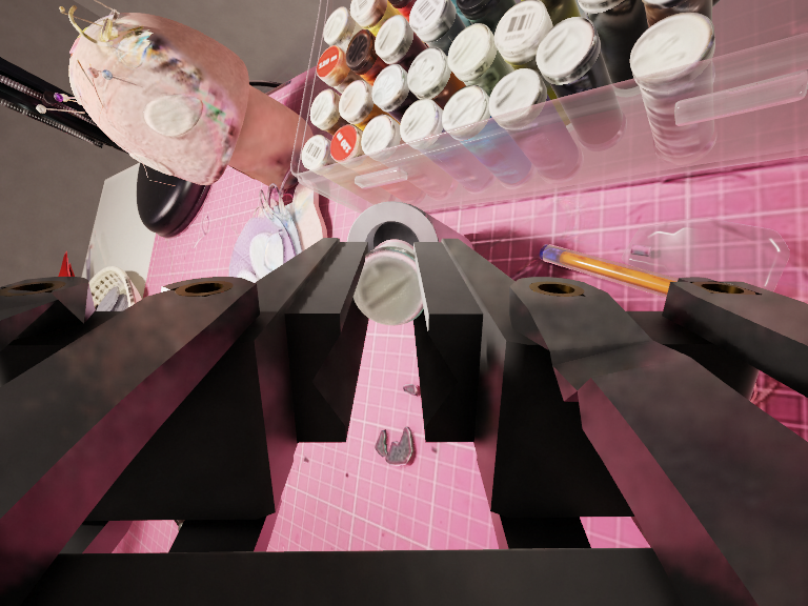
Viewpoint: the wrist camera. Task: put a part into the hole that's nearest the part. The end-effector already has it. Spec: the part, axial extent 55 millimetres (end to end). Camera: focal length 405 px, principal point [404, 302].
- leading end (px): [395, 265]
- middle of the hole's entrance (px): [392, 249]
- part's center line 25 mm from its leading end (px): [393, 271]
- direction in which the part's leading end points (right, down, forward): [0.01, -0.16, 0.99]
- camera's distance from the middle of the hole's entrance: 15.7 cm
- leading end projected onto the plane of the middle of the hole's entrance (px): [396, 264]
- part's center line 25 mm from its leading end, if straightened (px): [389, 276]
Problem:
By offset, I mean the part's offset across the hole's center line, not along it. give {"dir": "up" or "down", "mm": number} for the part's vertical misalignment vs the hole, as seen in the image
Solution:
{"dir": "down", "mm": 5.7}
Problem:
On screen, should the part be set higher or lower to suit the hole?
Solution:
higher
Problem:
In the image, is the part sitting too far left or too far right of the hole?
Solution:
Right
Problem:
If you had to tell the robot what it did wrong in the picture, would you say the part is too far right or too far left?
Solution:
I'd say it's too far right.
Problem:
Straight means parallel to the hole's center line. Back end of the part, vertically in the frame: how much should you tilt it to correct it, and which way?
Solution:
4°, down
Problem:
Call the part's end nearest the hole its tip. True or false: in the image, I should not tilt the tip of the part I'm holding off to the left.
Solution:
True
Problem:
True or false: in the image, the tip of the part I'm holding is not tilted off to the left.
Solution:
False
